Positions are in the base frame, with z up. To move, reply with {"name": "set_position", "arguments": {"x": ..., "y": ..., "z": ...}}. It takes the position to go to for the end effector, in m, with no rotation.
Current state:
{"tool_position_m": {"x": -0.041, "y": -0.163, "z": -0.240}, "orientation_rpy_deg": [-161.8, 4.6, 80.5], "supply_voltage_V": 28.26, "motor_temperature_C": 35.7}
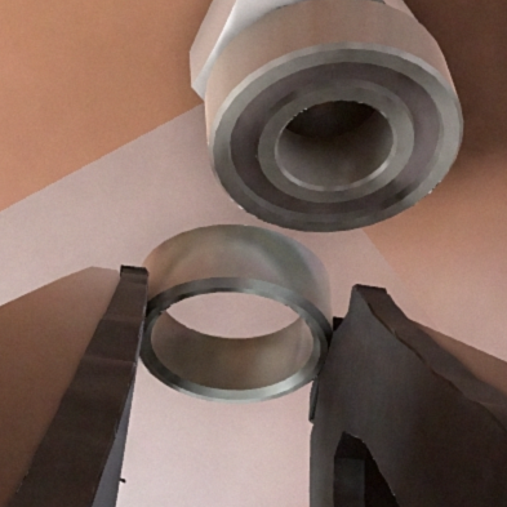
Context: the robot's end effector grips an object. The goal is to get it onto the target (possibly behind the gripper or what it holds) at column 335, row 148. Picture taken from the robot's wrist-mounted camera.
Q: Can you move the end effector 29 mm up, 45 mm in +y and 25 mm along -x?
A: {"name": "set_position", "arguments": {"x": -0.066, "y": -0.118, "z": -0.211}}
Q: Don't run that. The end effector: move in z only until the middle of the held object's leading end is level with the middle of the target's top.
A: {"name": "set_position", "arguments": {"x": -0.041, "y": -0.163, "z": -0.243}}
